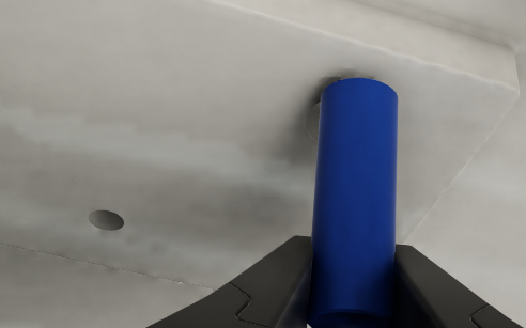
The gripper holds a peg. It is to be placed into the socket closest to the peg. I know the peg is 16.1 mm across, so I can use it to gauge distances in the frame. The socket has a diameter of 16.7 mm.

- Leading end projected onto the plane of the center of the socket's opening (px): [359, 89]
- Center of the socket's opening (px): [343, 123]
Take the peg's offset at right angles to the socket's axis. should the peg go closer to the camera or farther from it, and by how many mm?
farther from the camera, 10.9 mm
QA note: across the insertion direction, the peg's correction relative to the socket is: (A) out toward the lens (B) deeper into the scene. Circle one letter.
B
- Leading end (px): [359, 97]
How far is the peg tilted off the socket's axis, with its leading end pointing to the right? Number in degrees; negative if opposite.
+1
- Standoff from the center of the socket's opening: 2.3 mm
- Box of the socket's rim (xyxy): [305, 97, 382, 148]
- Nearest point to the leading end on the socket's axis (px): [343, 131]
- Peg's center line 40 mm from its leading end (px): [351, 278]
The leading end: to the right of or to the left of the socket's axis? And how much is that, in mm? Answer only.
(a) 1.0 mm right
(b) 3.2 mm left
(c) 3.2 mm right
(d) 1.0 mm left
c
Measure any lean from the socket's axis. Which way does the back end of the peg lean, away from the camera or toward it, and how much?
Away from the camera, 11 degrees.
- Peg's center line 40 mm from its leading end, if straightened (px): [356, 259]
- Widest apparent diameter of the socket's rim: 77 px
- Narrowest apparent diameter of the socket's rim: 51 px
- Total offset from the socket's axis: 11.4 mm
